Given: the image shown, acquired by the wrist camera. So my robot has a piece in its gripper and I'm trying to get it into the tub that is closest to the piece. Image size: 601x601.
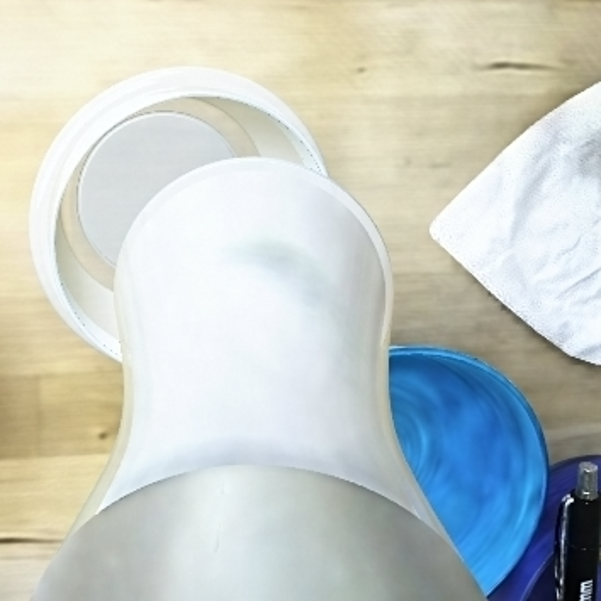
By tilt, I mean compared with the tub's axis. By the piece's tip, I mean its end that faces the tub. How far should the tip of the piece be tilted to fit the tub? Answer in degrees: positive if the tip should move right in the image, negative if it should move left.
-14°

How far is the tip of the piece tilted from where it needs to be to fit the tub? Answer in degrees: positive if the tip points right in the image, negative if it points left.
+14°

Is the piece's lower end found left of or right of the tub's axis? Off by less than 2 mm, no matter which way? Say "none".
none

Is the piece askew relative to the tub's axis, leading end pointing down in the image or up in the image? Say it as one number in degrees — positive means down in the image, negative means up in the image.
-1

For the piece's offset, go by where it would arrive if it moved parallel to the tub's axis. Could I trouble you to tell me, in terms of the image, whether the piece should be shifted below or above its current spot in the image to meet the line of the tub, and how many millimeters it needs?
Below, 3.9 mm

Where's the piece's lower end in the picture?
(252, 293)

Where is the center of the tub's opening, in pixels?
(198, 241)

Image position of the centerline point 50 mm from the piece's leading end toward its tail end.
(253, 380)

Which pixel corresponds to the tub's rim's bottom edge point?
(197, 375)

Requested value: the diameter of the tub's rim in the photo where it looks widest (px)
284 px

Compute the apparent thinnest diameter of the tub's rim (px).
269 px

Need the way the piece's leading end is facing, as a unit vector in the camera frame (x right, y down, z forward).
[0.08, -0.29, 0.95]

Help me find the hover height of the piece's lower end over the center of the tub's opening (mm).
66.0 mm

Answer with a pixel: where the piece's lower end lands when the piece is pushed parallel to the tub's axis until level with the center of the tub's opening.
(196, 228)
